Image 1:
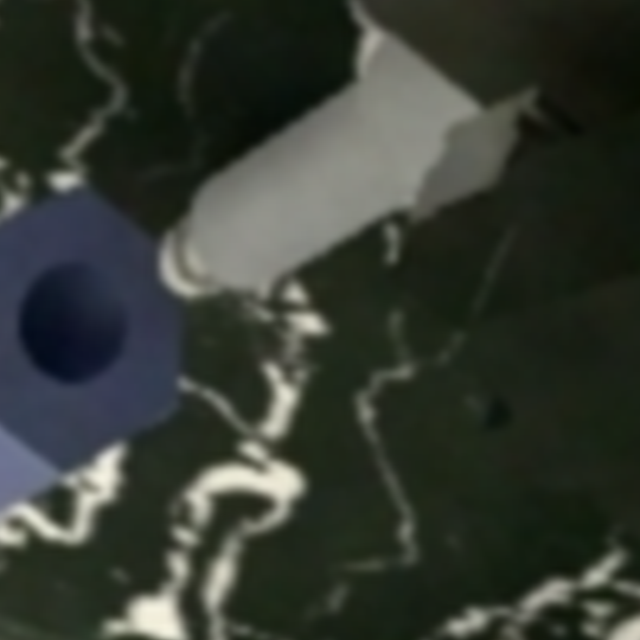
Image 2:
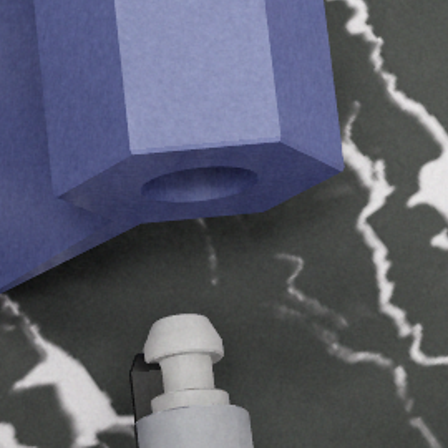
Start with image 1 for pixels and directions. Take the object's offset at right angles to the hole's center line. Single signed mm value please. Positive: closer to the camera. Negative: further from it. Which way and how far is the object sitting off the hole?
-6.7
